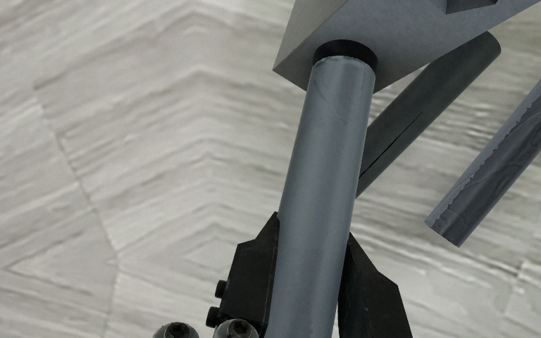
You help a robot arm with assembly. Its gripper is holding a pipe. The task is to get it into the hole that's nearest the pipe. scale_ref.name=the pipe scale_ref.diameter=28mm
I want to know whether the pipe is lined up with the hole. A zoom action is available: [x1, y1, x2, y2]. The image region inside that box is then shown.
[190, 0, 510, 320]
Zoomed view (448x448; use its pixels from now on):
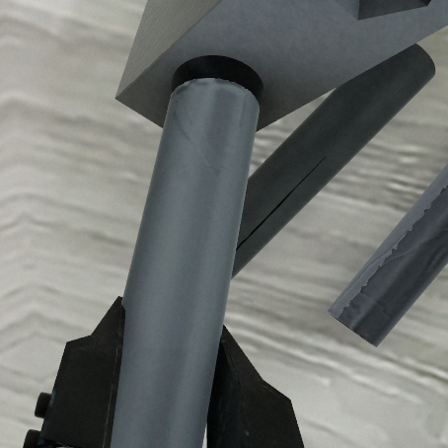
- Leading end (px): (214, 105)
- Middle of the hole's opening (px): (216, 90)
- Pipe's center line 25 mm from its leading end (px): (199, 175)

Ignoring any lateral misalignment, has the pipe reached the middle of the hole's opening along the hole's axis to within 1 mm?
No
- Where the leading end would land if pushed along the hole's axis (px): (216, 94)

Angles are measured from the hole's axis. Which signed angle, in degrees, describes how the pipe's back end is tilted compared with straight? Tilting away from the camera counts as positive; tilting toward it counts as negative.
+5°

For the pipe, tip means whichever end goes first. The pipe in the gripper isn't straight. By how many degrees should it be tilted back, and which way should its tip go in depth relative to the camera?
5°, tip away from the camera

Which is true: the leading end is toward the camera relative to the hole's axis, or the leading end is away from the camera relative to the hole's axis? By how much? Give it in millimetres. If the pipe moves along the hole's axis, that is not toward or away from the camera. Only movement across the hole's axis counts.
Away, 1.6 mm

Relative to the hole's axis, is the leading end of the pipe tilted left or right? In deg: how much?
Left, 1°

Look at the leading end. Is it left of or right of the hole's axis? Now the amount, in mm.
Right, 0.3 mm
